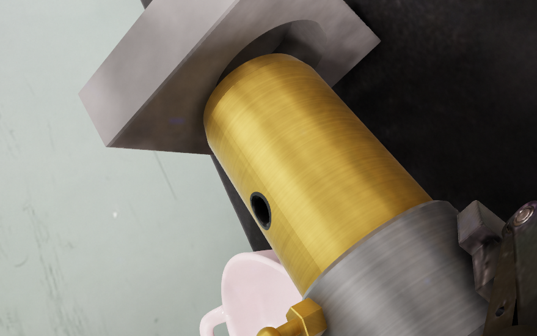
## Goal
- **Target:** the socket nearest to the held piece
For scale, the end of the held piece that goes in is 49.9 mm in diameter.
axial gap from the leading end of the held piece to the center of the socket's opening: 5.4 mm
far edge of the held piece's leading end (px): (276, 125)
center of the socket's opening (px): (271, 73)

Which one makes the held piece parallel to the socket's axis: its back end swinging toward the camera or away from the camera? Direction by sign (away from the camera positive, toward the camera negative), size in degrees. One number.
10

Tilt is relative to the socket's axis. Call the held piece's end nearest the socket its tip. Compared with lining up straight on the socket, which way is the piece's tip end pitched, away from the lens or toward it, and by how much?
Away from the lens, 10°
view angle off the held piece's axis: 53 degrees
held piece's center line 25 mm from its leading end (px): (289, 145)
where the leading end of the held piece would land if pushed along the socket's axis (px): (249, 91)

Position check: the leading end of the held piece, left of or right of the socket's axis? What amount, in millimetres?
left, 11.6 mm

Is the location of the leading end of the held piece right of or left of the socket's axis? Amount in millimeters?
left, 11.6 mm
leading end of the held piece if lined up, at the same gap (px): (279, 82)
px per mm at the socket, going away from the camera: 1.2
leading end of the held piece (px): (256, 101)
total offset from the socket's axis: 11.6 mm
